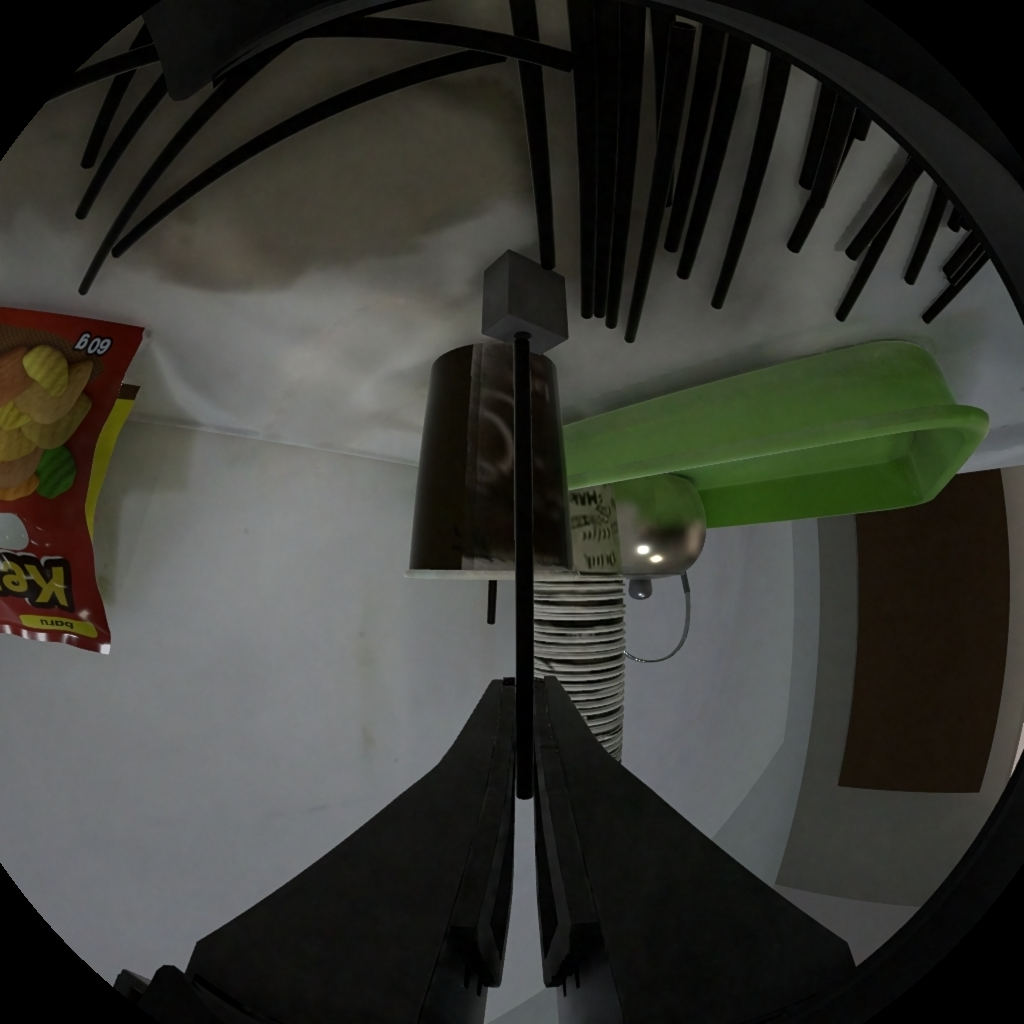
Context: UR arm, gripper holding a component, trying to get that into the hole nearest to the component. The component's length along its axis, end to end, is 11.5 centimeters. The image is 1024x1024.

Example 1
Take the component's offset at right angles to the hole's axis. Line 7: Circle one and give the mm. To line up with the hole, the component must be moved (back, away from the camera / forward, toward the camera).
Back, away from the camera, 2.6 mm
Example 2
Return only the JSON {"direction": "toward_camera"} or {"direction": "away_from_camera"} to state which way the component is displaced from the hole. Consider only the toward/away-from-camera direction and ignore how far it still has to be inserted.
{"direction": "toward_camera"}
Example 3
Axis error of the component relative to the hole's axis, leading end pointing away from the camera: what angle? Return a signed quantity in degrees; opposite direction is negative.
1
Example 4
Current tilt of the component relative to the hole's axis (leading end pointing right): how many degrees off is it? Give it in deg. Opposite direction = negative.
-1
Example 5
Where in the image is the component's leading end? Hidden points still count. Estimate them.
(521, 342)
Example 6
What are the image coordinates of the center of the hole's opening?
(522, 335)
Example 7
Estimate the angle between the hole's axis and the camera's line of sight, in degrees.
58
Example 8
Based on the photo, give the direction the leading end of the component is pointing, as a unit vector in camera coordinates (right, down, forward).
[-0.01, -0.99, 0.15]
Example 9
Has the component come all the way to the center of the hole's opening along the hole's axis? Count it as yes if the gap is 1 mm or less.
no
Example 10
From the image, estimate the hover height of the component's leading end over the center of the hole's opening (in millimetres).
3.7
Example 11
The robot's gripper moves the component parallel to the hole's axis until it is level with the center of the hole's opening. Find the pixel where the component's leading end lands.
(521, 330)
